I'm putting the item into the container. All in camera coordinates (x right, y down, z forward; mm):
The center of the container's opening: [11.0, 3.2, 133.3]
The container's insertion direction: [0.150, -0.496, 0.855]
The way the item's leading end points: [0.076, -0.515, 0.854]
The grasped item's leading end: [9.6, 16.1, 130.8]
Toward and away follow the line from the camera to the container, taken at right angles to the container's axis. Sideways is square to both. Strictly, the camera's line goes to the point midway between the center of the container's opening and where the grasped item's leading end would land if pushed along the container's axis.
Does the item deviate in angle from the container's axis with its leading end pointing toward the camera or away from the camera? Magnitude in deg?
1° toward
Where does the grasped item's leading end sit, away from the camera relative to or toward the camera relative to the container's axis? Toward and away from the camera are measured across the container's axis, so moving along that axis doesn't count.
Away
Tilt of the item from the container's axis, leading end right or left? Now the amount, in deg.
4° left
